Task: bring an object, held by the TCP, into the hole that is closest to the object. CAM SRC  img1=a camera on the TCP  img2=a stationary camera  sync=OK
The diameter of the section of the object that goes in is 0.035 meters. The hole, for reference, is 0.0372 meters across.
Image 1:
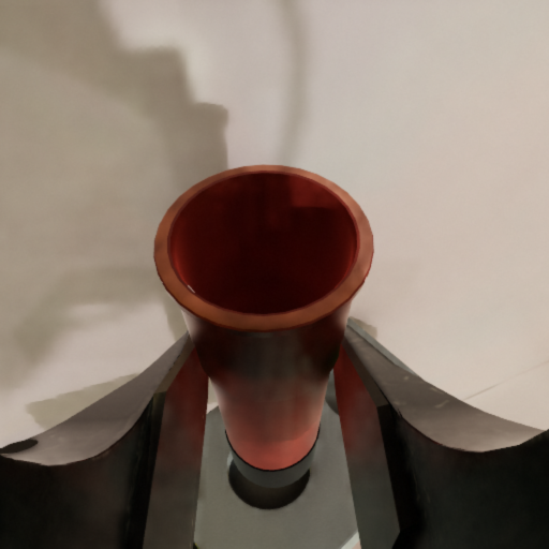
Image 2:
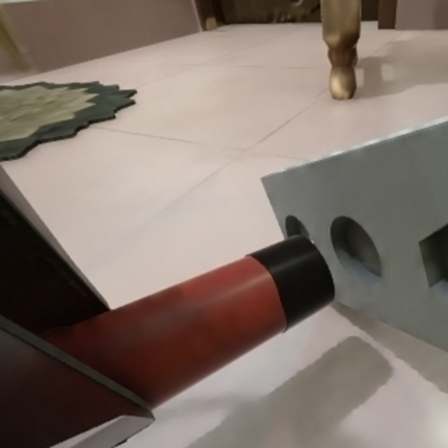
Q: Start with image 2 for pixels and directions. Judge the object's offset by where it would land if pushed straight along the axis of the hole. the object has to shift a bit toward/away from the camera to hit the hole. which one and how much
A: toward, 1.2 mm

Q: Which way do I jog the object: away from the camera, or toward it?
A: toward

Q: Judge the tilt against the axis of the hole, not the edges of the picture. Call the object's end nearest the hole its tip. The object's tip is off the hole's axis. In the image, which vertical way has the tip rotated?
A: Down

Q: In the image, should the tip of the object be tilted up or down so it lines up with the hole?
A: up

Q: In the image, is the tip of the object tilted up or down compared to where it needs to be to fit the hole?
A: down

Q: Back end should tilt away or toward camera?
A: away

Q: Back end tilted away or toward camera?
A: toward

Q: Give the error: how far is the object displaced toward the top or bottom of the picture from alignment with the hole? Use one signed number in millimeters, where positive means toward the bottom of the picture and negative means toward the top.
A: -2.2 mm

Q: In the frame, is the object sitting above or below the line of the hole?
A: Above

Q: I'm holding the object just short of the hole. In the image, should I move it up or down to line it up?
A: down
